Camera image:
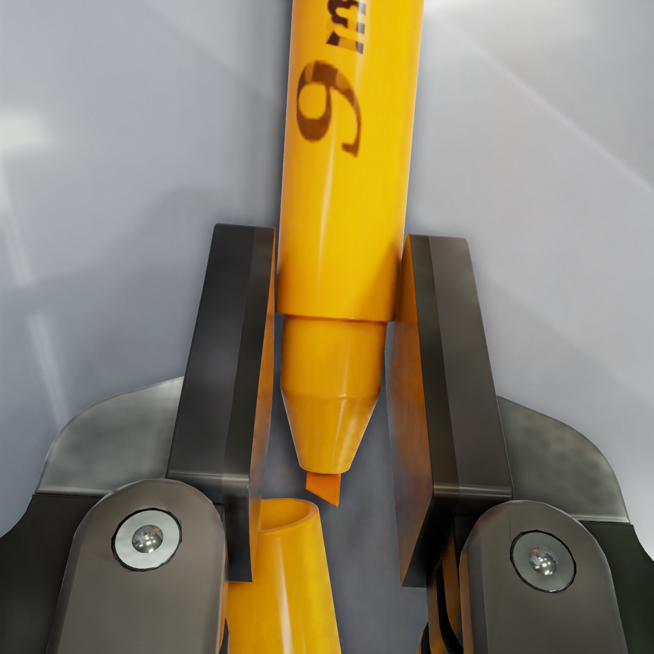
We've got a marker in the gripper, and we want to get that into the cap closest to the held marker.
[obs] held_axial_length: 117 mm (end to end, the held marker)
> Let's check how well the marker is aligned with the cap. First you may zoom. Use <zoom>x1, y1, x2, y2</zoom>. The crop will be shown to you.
<zoom>180, 230, 570, 620</zoom>
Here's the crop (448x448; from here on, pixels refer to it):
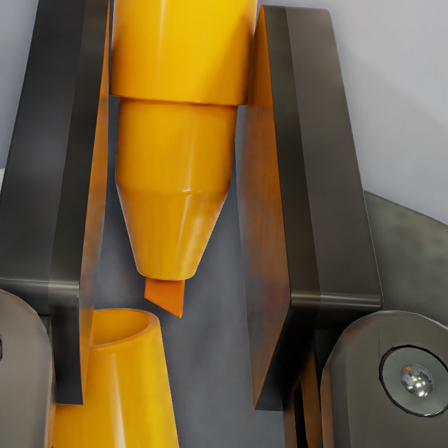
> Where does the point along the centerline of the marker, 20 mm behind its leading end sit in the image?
[179, 150]
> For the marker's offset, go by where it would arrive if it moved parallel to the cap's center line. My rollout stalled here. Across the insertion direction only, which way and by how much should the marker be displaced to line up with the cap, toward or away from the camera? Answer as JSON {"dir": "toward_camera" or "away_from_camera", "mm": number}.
{"dir": "away_from_camera", "mm": 3.5}
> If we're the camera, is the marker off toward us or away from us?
toward us
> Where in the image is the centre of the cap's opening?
[95, 327]
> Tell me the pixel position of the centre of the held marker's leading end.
[167, 314]
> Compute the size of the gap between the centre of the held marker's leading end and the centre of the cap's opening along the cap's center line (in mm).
1.5
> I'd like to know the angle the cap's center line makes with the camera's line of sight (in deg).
73
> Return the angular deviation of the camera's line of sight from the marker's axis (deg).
73
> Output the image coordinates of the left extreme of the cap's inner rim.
[40, 334]
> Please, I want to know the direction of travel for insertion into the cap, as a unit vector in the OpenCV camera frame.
[0.10, 0.99, 0.05]
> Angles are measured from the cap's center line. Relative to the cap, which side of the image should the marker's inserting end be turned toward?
Right
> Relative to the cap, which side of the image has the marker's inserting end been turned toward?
Left
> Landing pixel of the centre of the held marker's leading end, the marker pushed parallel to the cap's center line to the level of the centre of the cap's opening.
[168, 326]
